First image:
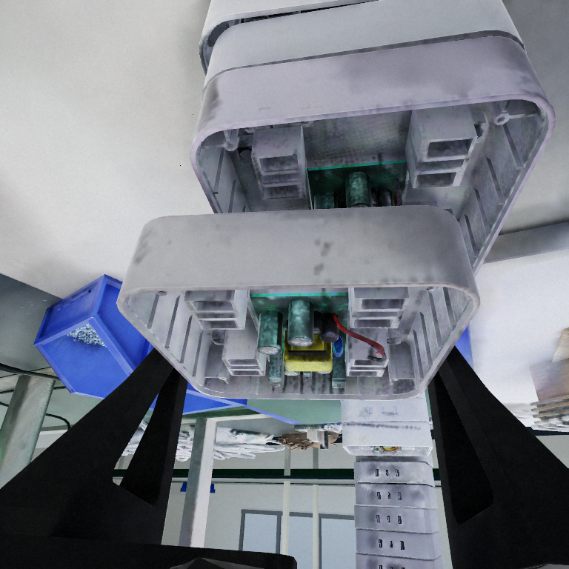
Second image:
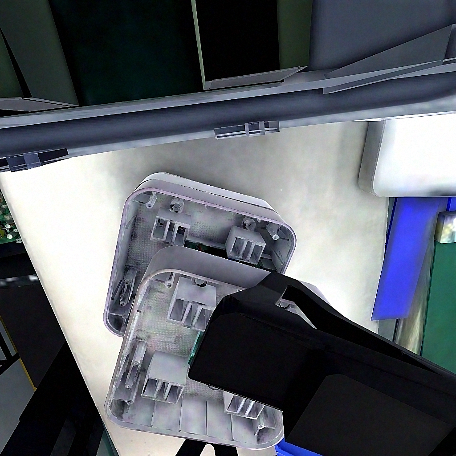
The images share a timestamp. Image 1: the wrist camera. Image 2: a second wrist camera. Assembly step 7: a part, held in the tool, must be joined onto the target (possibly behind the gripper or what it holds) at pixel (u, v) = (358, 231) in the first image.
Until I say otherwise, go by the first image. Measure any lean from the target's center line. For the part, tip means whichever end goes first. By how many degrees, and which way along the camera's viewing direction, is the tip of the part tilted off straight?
3° away from the camera
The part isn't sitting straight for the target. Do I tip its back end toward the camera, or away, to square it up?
Away
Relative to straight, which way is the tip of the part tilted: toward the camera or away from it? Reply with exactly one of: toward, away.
away
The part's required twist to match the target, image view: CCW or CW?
CCW
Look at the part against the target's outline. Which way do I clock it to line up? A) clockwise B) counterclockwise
B
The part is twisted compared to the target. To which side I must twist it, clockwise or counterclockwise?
Counterclockwise
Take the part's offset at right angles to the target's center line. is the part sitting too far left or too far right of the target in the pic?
too far left
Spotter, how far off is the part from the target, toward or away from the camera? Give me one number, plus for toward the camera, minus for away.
-18.2 mm
